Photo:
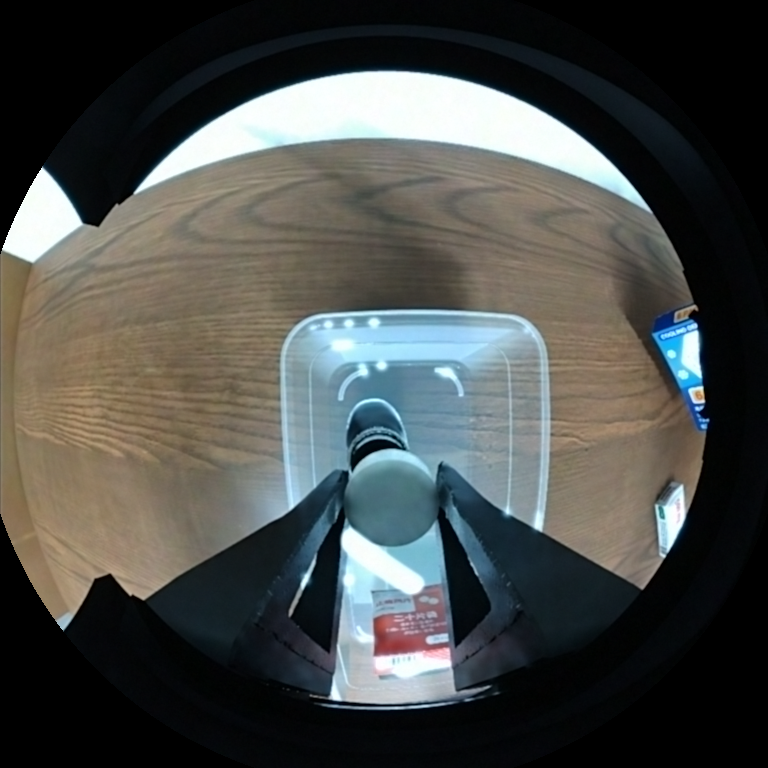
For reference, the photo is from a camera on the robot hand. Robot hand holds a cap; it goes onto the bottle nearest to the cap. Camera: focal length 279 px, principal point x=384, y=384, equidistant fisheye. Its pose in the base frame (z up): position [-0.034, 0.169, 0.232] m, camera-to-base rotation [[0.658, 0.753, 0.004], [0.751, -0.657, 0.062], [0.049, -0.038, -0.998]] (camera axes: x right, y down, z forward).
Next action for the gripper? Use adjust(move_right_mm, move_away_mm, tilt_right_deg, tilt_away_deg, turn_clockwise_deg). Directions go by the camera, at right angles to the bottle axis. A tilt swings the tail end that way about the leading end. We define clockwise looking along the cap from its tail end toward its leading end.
adjust(-2.7, -3.5, 4, 2, 0)
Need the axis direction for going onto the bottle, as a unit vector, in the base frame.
[0.00, 0.00, -1.00]
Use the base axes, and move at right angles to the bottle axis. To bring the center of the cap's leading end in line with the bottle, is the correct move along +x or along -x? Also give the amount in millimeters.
-x, 4 mm
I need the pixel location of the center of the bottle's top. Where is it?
x=379, y=467
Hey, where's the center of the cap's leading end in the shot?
x=391, y=490
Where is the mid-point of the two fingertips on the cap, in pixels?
x=391, y=480
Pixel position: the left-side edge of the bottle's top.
x=350, y=472
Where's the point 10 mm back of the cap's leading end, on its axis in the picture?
x=391, y=500
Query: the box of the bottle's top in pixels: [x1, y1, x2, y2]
[350, 438, 409, 494]
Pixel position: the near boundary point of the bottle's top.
x=374, y=438
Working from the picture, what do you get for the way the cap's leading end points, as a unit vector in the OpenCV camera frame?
[0.03, 0.05, 1.00]
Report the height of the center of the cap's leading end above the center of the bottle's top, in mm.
21 mm
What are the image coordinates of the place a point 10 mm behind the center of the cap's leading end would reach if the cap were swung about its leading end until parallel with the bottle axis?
x=394, y=501
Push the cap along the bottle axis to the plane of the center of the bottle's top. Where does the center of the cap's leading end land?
x=387, y=474
